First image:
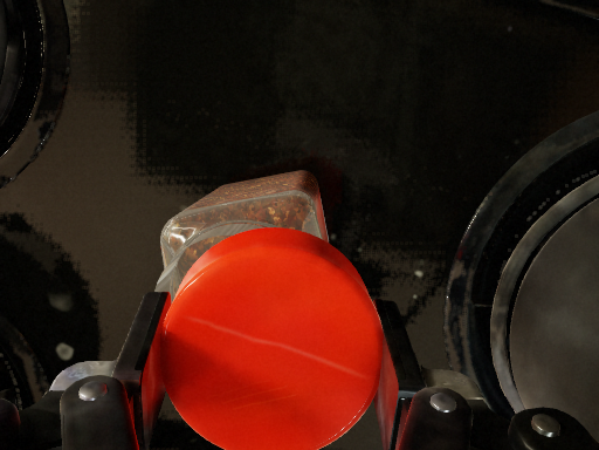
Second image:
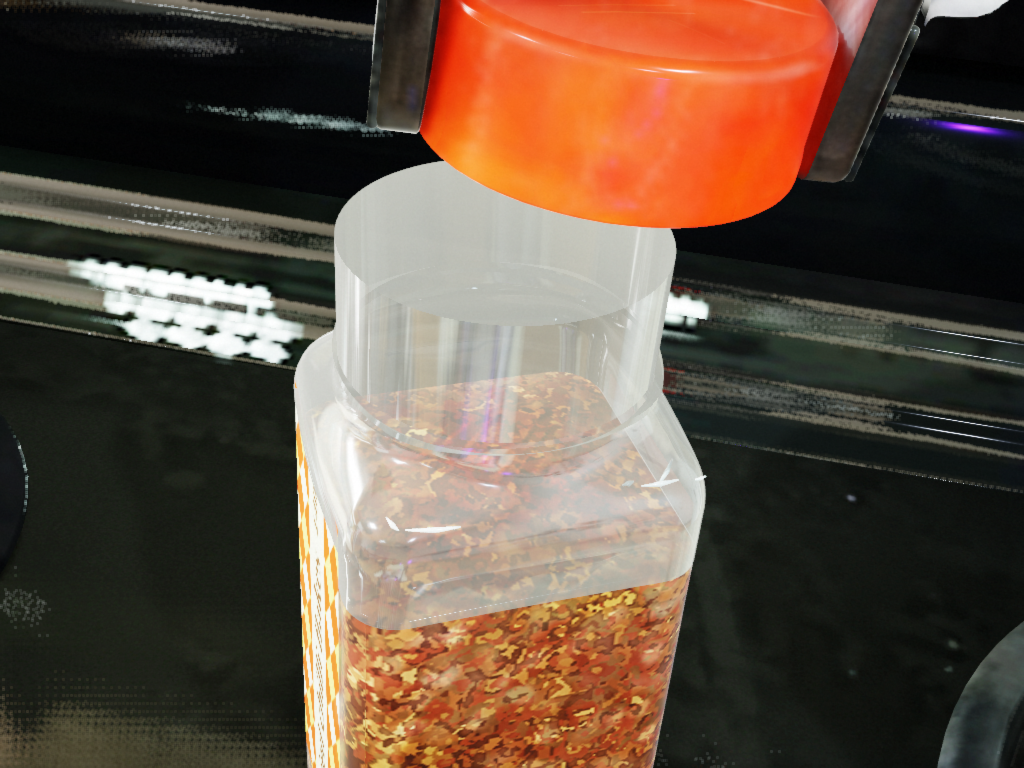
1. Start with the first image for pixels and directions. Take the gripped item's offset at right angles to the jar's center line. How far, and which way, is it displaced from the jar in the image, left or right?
11.9 mm right
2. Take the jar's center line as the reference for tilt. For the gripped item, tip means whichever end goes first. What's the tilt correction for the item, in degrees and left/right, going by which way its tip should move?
5° right
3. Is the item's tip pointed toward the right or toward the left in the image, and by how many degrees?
Toward the left, 5°
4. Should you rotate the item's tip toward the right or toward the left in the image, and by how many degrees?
Toward the right, 5°
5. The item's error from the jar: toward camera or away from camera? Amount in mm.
Toward camera, 7.4 mm.
